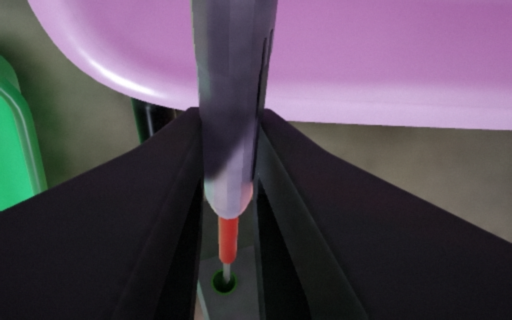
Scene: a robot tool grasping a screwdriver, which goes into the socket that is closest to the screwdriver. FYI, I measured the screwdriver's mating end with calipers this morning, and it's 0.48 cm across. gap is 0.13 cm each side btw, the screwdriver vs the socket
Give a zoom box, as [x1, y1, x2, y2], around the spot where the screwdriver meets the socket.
[190, 220, 290, 320]
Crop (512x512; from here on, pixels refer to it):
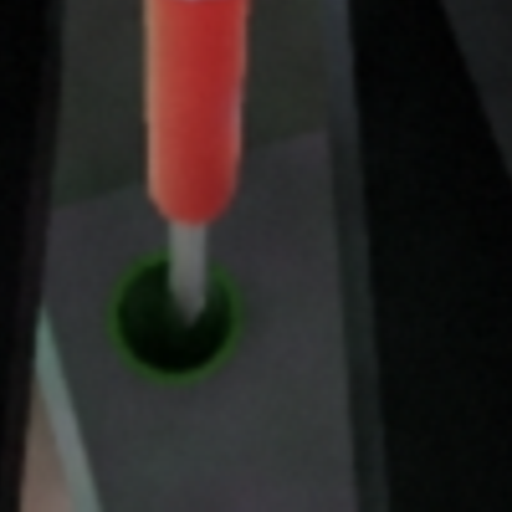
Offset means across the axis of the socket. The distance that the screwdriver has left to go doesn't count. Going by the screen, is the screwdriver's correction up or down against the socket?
The correction is up on the screen.
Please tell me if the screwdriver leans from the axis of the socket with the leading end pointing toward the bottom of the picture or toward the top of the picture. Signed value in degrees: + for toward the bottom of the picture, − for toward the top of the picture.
5
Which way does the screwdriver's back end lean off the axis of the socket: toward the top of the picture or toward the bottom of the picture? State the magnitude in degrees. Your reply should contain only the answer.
Up, 5°
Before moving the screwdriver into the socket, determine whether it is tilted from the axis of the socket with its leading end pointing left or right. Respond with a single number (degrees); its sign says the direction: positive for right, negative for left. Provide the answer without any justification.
1
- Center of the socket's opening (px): [175, 316]
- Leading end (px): [189, 318]
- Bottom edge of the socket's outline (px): [173, 373]
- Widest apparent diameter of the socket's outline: 116 px
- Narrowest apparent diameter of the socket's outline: 112 px
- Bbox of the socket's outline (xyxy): [119, 259, 231, 373]
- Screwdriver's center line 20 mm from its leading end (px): [192, 200]
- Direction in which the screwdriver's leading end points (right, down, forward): [-0.05, 0.52, 0.85]
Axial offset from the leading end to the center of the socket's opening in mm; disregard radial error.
Hard to tell from nearly end-on: roughly 0 to 13 mm. A look from the side would settle it.
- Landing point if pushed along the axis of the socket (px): [186, 342]
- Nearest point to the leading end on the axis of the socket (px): [177, 291]
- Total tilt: 5°
